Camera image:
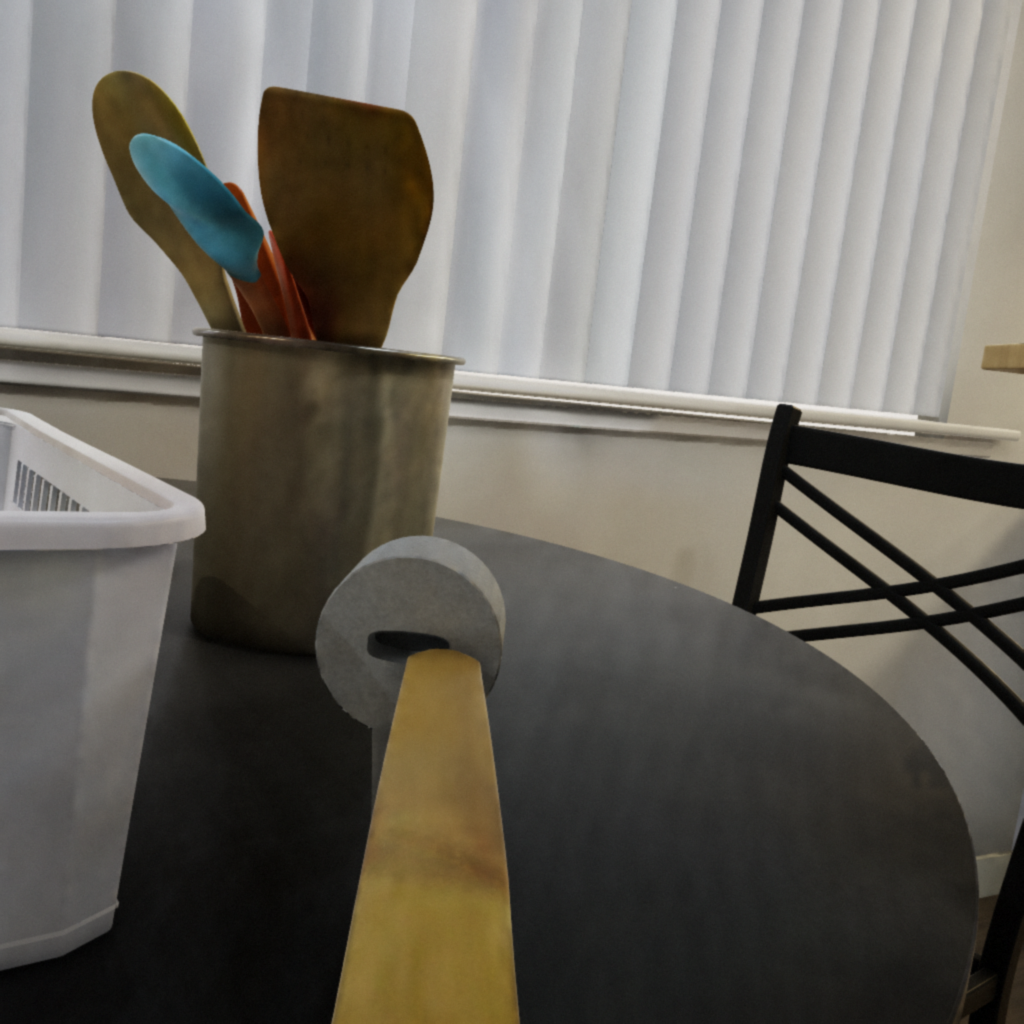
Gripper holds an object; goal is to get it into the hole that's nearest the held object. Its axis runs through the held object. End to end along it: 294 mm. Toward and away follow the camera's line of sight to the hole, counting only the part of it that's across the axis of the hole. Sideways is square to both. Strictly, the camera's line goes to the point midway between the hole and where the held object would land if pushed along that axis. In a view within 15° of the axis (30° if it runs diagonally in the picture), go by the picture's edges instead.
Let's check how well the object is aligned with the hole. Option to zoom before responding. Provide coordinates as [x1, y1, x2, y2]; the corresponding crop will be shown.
[330, 530, 580, 780]
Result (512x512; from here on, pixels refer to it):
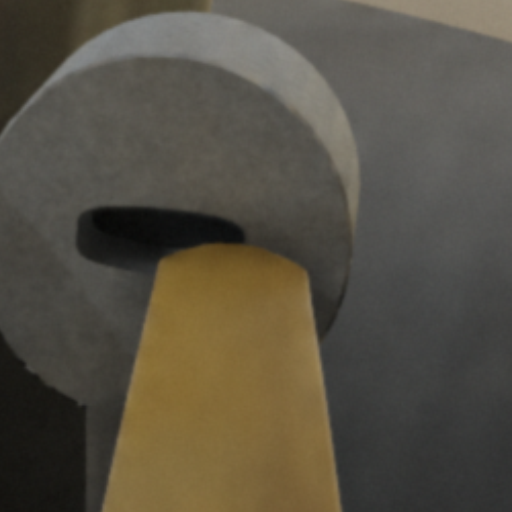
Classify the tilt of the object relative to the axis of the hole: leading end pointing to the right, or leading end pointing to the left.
Left
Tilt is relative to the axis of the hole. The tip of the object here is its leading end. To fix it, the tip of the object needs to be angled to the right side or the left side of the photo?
It needs to be angled to the right side.
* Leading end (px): [232, 265]
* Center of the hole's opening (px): [160, 242]
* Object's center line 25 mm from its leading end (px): [228, 325]
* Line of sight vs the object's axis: 17 degrees
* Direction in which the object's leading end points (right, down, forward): [-0.05, -0.15, 0.99]
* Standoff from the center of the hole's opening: 1.9 mm
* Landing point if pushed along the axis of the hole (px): [234, 261]
